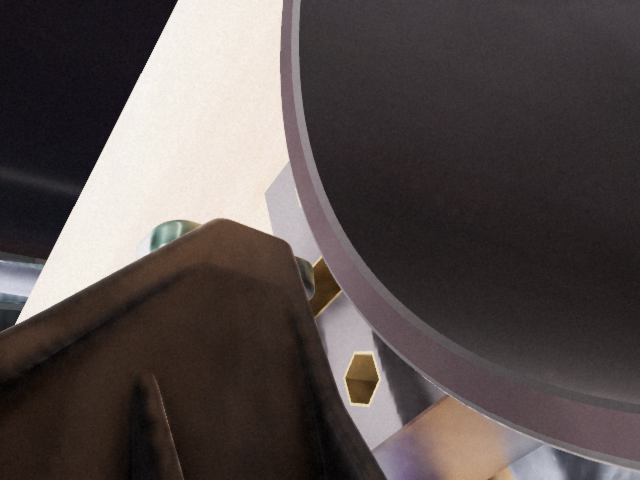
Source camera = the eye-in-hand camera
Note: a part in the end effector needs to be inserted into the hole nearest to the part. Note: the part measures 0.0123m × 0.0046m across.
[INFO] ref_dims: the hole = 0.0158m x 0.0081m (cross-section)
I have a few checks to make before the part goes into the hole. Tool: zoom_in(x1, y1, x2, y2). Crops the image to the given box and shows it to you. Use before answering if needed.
zoom_in(100, 120, 460, 480)
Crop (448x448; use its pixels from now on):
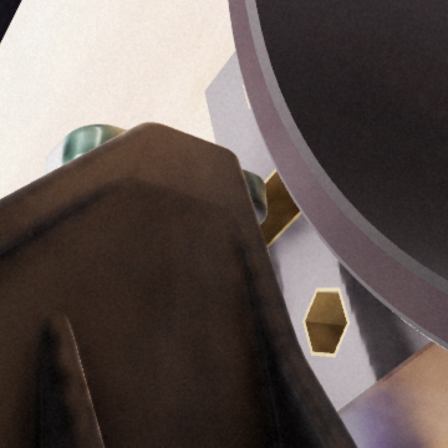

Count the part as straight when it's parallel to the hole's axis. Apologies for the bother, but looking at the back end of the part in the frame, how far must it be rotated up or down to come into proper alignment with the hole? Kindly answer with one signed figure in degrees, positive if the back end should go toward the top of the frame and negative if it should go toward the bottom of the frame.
-6°

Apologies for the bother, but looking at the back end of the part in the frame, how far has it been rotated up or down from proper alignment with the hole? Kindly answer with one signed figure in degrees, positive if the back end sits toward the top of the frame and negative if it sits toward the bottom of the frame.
+6°

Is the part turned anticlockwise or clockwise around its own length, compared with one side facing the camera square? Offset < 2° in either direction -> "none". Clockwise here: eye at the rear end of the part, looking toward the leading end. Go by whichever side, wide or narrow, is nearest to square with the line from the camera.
Anticlockwise

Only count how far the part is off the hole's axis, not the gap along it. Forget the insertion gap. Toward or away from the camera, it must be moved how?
Away from the camera

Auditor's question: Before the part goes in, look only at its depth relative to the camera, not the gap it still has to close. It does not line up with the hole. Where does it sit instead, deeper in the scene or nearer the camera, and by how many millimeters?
Nearer the camera, 3 mm

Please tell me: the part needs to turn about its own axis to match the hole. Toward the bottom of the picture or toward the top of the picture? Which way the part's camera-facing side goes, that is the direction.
Up

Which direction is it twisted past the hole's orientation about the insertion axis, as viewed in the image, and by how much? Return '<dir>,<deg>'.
clockwise,9

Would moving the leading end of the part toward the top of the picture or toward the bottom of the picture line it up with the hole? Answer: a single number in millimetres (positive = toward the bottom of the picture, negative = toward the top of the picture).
-4

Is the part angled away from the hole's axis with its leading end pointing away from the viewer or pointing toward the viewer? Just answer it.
Away

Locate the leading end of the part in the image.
(249,217)

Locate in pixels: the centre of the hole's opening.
(289,188)

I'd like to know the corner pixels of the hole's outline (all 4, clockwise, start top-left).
(316,127), (332,178), (263,248), (251,198)

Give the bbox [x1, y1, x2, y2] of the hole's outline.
[251, 127, 332, 248]

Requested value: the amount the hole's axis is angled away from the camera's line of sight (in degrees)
56

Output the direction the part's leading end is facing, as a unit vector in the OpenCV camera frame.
[0.78, 0.28, 0.55]

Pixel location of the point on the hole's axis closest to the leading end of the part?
(244,179)

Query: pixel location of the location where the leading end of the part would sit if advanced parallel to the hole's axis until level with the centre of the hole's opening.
(295,225)
